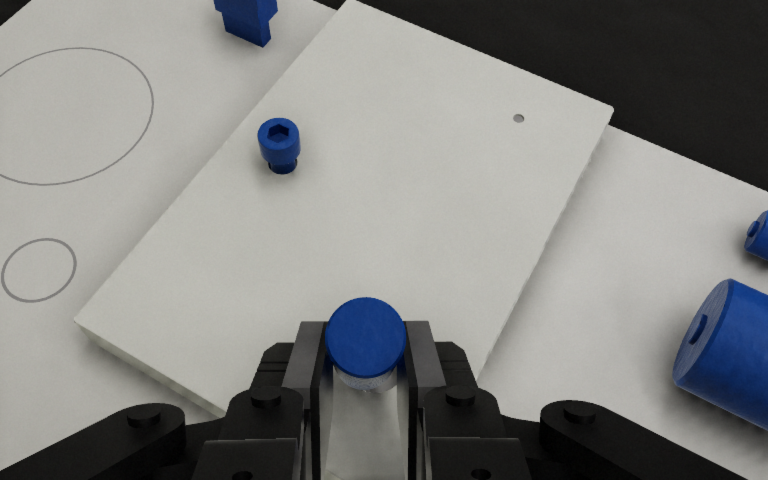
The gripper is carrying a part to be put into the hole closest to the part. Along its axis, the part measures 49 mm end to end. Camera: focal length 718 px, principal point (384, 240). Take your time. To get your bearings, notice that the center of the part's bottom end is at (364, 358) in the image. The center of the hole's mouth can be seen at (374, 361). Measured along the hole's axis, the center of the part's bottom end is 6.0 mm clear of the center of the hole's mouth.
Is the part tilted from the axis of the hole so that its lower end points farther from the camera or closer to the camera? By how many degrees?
15.8° farther
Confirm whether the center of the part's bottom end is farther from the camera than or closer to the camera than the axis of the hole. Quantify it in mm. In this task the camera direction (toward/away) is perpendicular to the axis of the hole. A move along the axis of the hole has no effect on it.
1.5 mm closer
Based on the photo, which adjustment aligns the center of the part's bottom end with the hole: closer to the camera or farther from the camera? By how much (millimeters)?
1.5 mm farther
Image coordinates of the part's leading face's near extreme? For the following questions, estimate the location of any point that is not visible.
(363, 390)
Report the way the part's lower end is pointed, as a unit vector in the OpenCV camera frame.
[-0.03, 0.25, 0.97]
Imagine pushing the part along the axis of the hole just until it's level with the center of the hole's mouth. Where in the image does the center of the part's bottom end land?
(364, 367)
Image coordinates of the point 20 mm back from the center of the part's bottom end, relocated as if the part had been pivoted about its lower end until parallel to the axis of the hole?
(364, 328)
